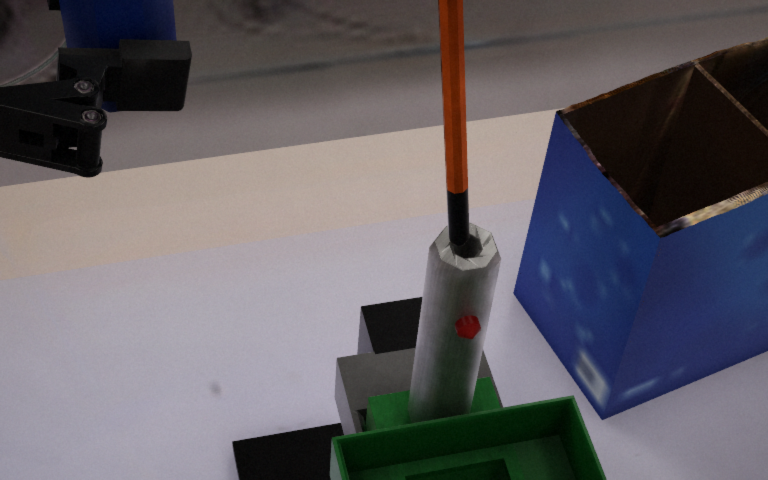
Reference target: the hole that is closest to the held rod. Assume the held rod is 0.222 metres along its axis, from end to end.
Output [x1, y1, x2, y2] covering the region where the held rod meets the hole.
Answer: [410, 190, 510, 290]
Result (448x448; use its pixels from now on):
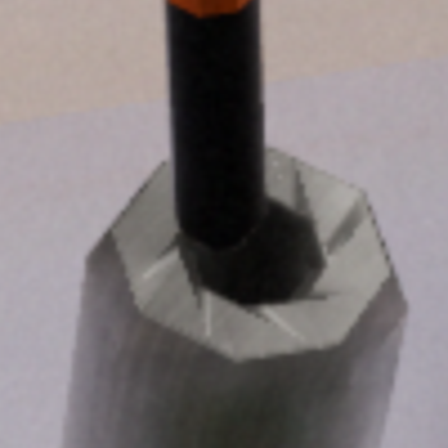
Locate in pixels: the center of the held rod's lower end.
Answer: (220, 235)
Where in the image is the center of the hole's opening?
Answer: (252, 250)
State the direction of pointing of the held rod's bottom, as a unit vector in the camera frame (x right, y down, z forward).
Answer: [0.07, 0.69, 0.72]
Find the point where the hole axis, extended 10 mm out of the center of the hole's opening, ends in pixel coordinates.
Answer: (266, 167)
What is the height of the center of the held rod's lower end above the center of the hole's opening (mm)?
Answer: 2.3 mm
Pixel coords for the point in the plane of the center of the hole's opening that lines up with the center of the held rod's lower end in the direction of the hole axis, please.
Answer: (217, 253)
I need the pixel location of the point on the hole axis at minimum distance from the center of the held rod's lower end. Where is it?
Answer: (255, 231)
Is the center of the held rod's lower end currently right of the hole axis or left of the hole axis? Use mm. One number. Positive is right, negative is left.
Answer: -2.7
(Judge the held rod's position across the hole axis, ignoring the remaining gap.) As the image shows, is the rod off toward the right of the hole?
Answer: No
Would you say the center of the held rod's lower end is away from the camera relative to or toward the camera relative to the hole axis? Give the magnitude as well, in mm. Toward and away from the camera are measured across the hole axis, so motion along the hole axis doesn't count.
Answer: Toward, 1.0 mm
